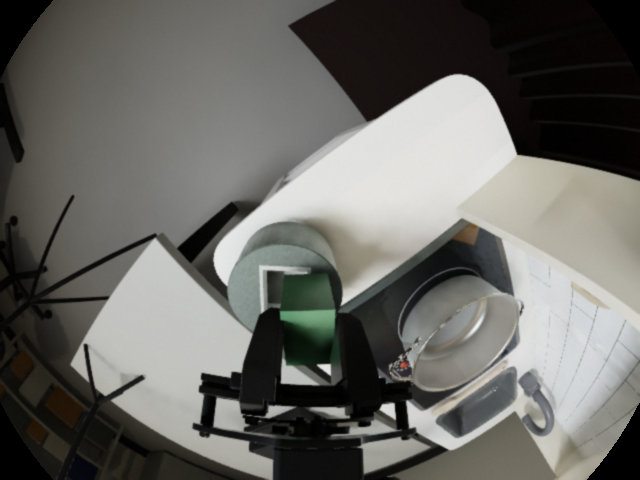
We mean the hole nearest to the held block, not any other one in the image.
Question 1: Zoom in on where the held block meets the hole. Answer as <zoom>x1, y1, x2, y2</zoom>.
<zoom>190, 240, 360, 410</zoom>
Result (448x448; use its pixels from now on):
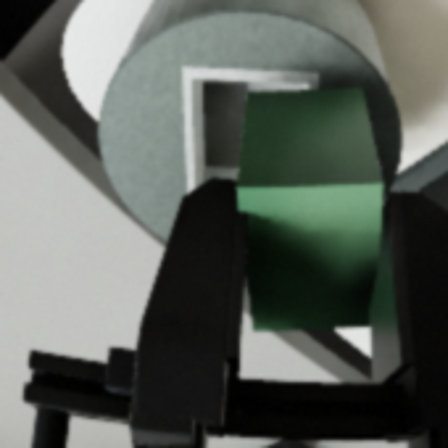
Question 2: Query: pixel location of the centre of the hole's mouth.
(249, 153)
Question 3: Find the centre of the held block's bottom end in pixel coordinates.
(306, 160)
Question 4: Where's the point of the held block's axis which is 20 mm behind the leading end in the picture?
(309, 213)
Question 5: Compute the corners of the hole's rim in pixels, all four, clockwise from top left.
(191, 78), (309, 83), (300, 218), (196, 214)
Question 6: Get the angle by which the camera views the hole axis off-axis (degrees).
34.1
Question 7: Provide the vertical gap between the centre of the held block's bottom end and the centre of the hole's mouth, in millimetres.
4.3
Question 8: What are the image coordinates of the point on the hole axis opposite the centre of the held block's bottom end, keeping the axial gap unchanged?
(248, 163)
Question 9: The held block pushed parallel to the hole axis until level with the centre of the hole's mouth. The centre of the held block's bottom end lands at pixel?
(306, 150)
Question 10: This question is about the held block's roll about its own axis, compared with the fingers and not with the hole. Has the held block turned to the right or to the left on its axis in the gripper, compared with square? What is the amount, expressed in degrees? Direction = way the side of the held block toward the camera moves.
7.1 degrees left
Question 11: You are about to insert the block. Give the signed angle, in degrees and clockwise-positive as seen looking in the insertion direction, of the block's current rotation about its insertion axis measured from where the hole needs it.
-4.4°
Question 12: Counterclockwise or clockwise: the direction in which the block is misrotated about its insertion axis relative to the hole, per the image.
counterclockwise
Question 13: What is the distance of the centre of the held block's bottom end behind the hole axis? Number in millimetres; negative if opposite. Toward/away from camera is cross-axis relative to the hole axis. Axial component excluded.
-1.1
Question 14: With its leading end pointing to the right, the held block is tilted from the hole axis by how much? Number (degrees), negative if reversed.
0.3
